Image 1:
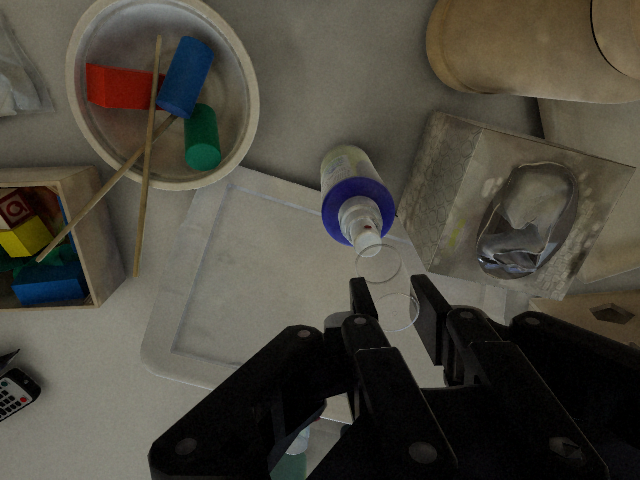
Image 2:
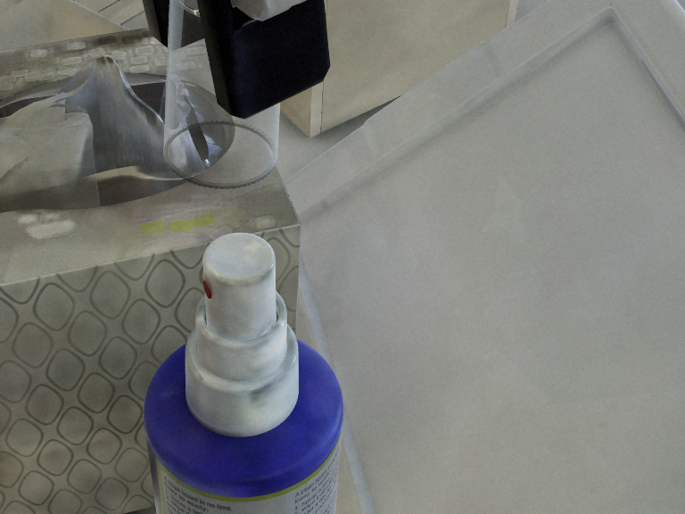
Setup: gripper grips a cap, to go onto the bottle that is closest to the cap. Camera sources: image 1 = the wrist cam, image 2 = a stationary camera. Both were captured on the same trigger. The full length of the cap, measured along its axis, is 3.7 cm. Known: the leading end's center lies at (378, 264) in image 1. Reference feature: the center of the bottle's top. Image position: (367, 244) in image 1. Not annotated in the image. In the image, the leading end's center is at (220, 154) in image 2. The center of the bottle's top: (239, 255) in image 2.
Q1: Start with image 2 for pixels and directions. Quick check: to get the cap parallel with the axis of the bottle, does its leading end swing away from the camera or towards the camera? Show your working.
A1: If it were straight, the cap would be seen about 49° from end-on
It's seen about 54° from end-on
Its rear end leans 54 - 49 = 5° away from the camera, so its leading end points towards the camera
So: away
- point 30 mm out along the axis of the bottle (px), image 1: (375, 269)
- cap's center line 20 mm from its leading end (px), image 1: (386, 288)
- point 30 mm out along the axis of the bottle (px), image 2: (235, 152)
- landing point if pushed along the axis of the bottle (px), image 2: (225, 255)
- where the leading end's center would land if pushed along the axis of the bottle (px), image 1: (370, 240)
